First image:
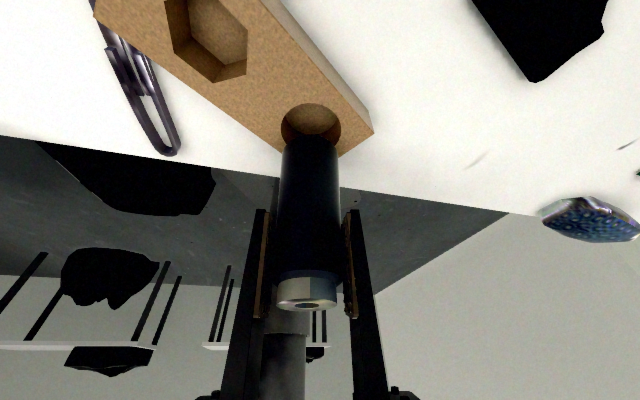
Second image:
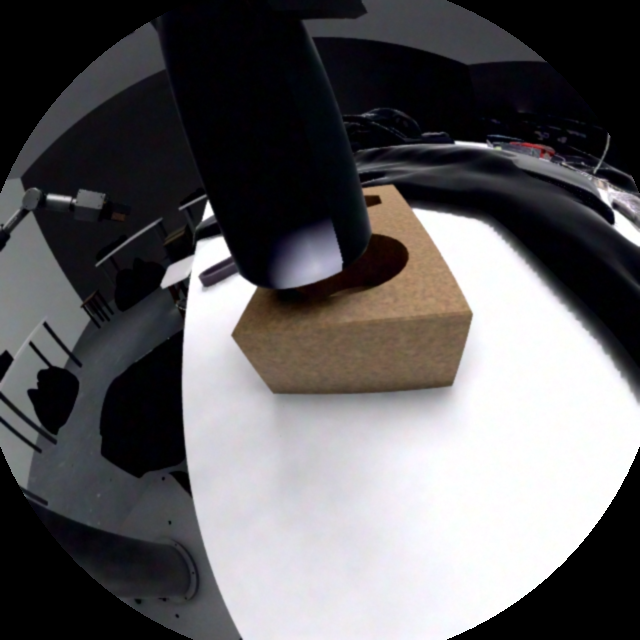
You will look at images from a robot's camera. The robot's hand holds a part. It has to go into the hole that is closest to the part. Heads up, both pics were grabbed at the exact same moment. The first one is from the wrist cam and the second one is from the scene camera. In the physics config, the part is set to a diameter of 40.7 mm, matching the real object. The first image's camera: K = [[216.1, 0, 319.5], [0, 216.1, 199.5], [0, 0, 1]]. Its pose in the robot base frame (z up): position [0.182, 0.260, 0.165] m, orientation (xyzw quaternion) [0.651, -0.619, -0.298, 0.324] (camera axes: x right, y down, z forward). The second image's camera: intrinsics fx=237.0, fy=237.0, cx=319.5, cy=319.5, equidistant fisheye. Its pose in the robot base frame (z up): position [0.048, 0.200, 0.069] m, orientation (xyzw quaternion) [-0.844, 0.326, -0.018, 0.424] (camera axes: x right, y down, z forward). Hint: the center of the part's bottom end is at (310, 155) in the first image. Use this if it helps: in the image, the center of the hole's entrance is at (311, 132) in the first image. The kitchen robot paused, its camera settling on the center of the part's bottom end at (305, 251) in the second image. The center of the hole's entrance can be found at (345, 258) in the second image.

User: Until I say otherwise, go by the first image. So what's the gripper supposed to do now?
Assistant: Move the part 13.8 mm closer to the camera. Then guide it straight in.
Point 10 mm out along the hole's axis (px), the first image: (310, 140)
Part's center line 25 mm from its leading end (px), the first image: (310, 181)
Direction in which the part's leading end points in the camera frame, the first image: [-0.02, -0.80, 0.60]
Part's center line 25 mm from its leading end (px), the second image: (278, 171)
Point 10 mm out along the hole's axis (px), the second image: (339, 231)
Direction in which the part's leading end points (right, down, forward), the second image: [0.25, 0.72, 0.65]
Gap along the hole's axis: 9.3 mm
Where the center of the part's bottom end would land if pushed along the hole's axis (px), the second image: (313, 276)
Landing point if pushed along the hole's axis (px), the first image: (310, 147)
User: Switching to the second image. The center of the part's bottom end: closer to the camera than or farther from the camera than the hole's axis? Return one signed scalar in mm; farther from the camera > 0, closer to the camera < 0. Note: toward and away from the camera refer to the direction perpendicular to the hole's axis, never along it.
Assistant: -7.0
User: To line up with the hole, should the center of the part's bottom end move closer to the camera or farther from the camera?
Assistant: Farther
